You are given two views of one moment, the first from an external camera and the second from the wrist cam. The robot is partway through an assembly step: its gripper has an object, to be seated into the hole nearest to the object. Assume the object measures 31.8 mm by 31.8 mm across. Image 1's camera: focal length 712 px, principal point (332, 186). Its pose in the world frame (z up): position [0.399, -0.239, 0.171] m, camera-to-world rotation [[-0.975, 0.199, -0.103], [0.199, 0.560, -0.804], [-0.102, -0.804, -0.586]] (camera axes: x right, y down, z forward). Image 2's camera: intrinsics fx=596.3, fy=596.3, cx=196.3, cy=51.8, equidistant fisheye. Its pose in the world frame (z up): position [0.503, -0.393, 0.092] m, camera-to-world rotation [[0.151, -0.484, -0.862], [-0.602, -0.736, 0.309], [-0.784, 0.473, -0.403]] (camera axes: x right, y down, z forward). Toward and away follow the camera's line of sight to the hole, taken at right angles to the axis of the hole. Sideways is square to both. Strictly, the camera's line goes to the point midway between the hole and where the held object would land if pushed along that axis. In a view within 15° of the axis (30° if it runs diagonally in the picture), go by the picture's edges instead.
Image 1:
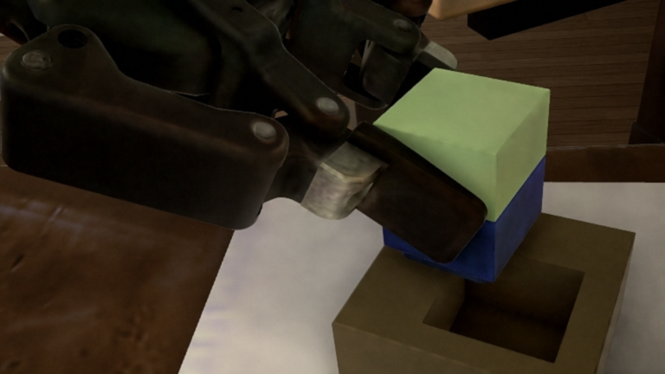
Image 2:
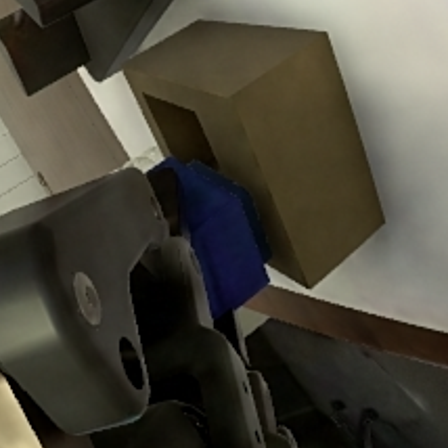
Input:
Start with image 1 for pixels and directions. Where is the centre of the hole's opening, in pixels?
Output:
(505, 297)
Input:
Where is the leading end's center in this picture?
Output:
(463, 241)
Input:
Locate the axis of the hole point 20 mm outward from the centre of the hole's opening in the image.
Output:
(508, 236)
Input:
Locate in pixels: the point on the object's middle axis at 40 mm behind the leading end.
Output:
(462, 116)
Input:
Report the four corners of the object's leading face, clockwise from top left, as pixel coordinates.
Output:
(442, 202), (528, 228), (487, 287), (397, 255)
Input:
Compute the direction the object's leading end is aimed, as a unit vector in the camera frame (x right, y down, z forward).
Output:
[0.11, 0.81, 0.58]
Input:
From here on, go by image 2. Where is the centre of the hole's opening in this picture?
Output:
(188, 149)
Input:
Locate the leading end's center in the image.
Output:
(233, 208)
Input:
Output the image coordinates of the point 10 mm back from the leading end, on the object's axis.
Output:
(205, 230)
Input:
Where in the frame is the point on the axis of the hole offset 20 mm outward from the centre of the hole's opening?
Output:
(131, 186)
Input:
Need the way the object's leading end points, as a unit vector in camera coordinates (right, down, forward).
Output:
[0.78, -0.48, 0.41]
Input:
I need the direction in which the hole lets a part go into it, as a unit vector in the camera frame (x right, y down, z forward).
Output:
[0.78, -0.47, 0.40]
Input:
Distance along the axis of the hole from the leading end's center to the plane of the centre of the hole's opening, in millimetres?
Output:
1.4 mm
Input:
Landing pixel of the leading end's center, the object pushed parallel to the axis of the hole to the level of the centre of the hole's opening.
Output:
(237, 205)
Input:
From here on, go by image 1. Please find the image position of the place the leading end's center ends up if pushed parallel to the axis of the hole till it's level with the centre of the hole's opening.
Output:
(463, 245)
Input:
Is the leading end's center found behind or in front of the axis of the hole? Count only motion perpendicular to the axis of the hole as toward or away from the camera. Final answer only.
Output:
Behind
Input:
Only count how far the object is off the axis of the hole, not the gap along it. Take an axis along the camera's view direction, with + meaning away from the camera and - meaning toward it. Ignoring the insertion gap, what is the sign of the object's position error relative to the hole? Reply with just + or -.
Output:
+
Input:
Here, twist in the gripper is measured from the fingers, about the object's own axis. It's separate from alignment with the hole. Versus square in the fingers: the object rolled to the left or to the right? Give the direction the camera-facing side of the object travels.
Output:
Left
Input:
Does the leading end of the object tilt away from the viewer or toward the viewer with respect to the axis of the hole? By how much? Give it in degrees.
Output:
Toward, 0.5 deg
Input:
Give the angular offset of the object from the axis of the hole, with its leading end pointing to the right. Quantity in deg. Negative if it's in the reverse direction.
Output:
+0.7
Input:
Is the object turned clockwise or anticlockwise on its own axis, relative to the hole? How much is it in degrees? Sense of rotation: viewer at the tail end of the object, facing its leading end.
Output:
Clockwise, 6.6 deg
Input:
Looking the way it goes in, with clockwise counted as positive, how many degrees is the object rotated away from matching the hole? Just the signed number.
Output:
+6.6
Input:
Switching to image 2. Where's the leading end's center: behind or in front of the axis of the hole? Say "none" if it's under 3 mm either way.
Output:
In front
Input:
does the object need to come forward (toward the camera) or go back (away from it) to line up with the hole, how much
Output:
back, 6.3 mm
